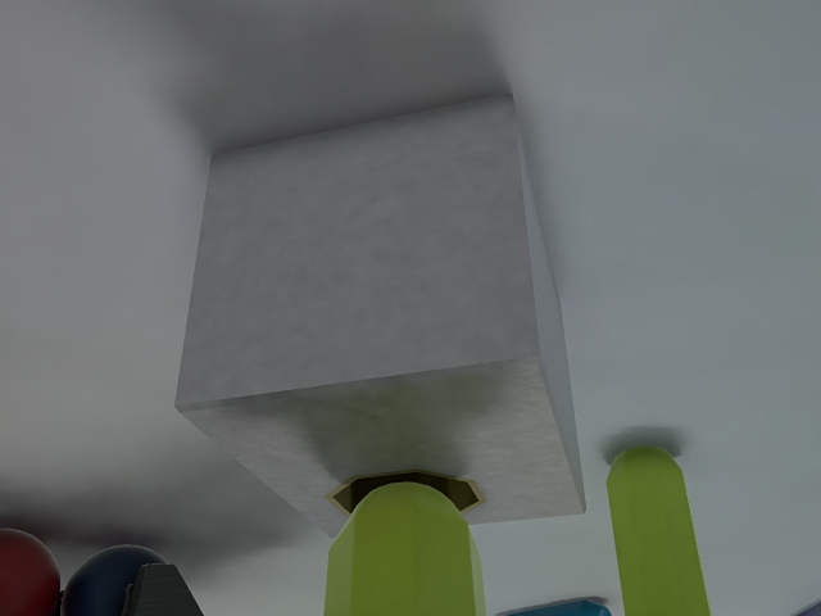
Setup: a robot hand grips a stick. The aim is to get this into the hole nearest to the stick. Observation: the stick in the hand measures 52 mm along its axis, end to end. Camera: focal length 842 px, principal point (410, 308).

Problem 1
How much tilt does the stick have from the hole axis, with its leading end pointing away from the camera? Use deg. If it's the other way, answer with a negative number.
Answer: 22
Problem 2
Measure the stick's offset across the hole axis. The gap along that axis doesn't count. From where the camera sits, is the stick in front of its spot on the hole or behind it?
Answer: in front
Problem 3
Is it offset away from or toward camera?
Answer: Toward
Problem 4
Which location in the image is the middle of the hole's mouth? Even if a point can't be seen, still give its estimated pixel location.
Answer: (406, 498)
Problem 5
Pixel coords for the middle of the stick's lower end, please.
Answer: (405, 512)
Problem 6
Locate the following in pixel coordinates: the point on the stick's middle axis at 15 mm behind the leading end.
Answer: (405, 608)
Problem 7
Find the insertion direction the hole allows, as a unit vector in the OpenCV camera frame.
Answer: [-0.01, -0.85, 0.53]
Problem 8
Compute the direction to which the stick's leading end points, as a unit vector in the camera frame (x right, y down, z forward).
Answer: [-0.01, -0.59, 0.81]
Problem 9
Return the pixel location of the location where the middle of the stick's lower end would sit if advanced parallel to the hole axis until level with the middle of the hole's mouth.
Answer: (404, 483)
